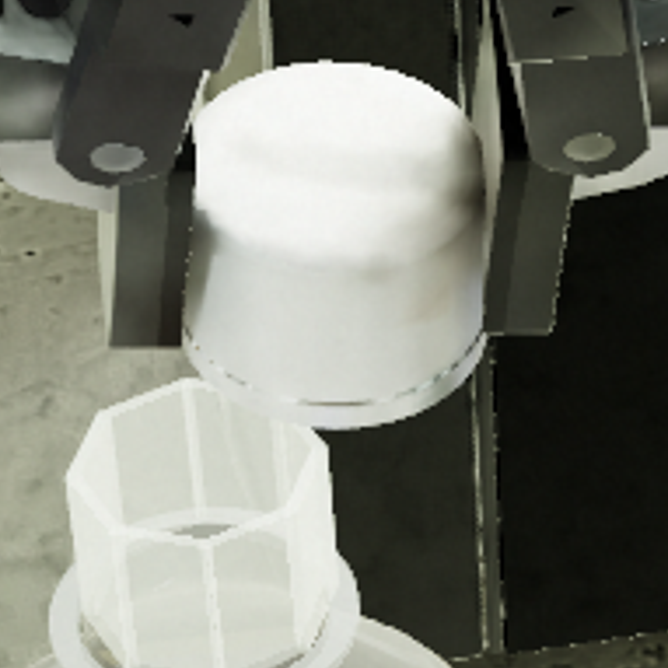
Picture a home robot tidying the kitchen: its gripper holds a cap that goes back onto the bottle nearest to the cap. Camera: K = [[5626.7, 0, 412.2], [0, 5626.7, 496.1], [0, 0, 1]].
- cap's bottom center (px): (333, 324)
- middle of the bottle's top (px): (197, 461)
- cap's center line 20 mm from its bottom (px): (332, 174)
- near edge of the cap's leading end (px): (343, 431)
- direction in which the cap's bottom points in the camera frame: [-0.01, 0.72, 0.70]
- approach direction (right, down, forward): [0.05, 0.74, 0.67]
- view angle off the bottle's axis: 49 degrees
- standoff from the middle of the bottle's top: 9 mm
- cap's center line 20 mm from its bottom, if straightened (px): (322, 169)
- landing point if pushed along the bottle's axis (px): (337, 388)
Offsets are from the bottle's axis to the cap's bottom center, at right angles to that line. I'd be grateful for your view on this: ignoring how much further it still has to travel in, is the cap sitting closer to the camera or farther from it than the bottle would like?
farther
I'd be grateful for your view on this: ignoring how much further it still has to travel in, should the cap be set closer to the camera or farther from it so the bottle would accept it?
closer
